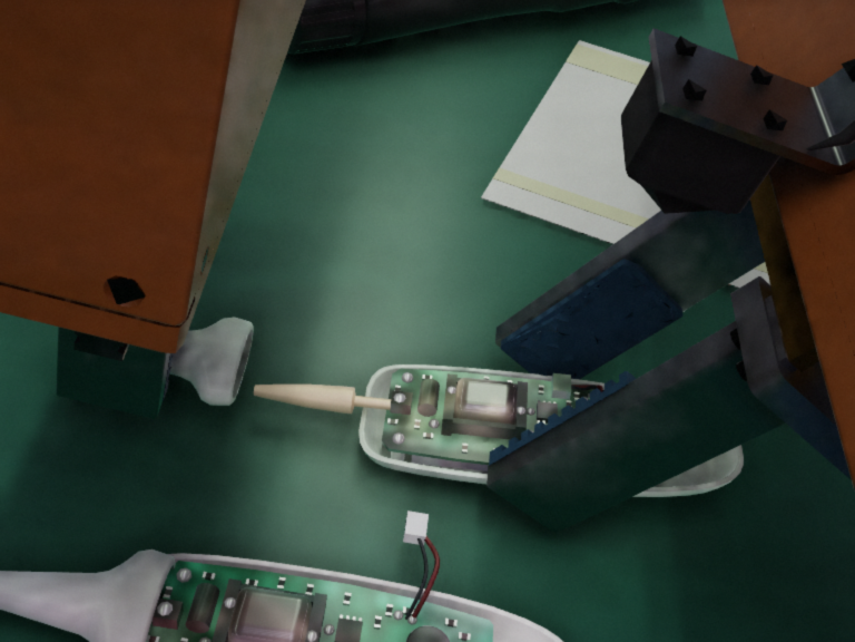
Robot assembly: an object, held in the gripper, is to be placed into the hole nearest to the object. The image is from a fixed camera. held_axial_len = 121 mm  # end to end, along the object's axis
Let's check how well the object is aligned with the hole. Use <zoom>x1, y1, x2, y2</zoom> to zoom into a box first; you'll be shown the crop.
<zoom>150, 310, 370, 530</zoom>
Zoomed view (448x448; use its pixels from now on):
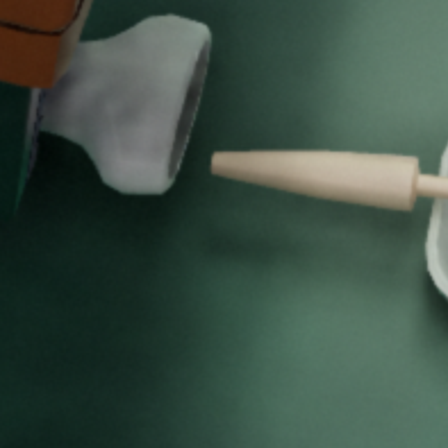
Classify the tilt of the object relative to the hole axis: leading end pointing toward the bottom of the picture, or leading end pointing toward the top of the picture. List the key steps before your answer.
Leading end at (213, 163)
20 mm back along its center line: (377, 180)
If it were straight, that would be at (376, 189)
The difference has a component of 9.0 px toward the top of the picture
At about 8.24 px/mm, that's 9.0 / 8.24 = 1.1 mm
Its back end leans asin(1.1 / 20) = 3° that way, so its leading end points toward the bottom of the picture
=> Down
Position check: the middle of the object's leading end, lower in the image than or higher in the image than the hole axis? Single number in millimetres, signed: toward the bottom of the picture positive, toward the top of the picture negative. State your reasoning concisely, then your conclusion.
Leading end at (213, 163), hole at (188, 107)
Gap along the axis ≈ 4.4 mm
Pushed straight in, it lands at (177, 157)
Its miss has a component of 50.4 px toward the bottom of the picture
Scale that way ≈ 8.21 px/mm
Offset = 50.4 / 8.21 = 6.1 mm
=> +6.1
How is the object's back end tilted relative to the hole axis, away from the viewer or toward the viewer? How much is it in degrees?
3° toward
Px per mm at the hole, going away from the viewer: 1.2
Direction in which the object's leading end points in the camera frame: [-0.99, -0.10, 0.03]
